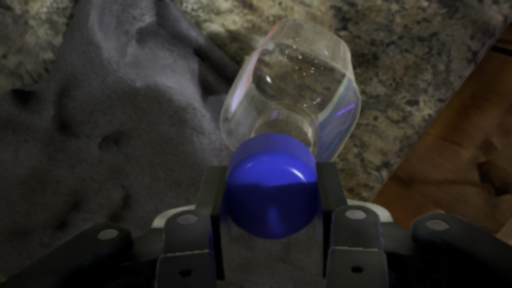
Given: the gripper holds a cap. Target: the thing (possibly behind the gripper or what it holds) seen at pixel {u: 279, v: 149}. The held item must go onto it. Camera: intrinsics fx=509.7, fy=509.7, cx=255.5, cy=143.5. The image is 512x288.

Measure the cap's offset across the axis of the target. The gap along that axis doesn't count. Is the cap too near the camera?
Yes
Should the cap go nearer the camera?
No
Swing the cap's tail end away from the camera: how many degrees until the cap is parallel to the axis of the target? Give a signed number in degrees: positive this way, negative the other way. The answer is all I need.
1
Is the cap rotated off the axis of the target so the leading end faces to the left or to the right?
left
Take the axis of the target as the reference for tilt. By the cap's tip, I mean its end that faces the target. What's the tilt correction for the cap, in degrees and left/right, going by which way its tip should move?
5° right
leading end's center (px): (272, 175)
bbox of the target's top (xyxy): [248, 119, 311, 178]
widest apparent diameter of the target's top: 64 px
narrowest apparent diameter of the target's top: 59 px
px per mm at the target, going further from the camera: 2.3
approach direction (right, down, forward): [0.12, -0.34, 0.93]
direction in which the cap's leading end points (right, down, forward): [0.04, -0.34, 0.94]
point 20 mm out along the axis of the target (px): (275, 168)
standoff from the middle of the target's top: 30 mm
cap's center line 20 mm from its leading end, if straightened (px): (266, 201)
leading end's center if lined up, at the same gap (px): (272, 180)
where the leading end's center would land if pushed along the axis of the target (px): (279, 145)
